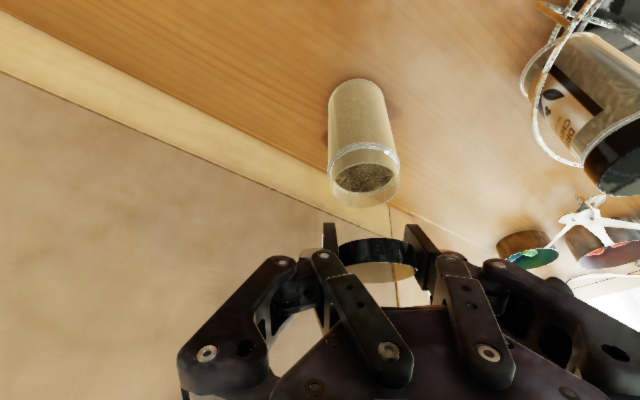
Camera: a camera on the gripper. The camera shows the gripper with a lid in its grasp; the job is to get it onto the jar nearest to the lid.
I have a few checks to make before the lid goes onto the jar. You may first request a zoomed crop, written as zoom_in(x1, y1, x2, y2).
zoom_in(270, 130, 450, 310)
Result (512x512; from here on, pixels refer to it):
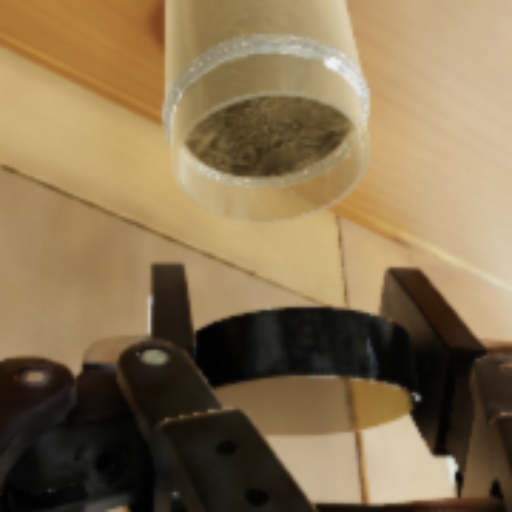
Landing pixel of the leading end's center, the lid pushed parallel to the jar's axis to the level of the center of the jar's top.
(280, 229)
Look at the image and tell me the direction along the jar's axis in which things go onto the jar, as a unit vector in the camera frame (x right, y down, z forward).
[0.03, -0.77, 0.64]
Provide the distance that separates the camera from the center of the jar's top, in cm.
16.2 cm
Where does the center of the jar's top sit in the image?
(269, 163)
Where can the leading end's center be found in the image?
(293, 348)
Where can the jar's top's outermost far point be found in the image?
(276, 224)
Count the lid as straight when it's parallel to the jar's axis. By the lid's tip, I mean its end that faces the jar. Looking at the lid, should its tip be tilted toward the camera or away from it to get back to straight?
away
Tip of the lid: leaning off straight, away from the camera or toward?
Toward
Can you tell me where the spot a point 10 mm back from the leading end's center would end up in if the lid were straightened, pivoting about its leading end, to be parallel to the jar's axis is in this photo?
(299, 394)
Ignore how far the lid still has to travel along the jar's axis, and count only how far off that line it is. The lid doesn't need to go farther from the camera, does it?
No, it doesn't.
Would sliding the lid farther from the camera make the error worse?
Yes
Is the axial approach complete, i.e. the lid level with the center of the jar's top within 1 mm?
no
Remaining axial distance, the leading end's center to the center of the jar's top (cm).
3.02 cm
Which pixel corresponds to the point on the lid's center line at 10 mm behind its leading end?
(298, 397)
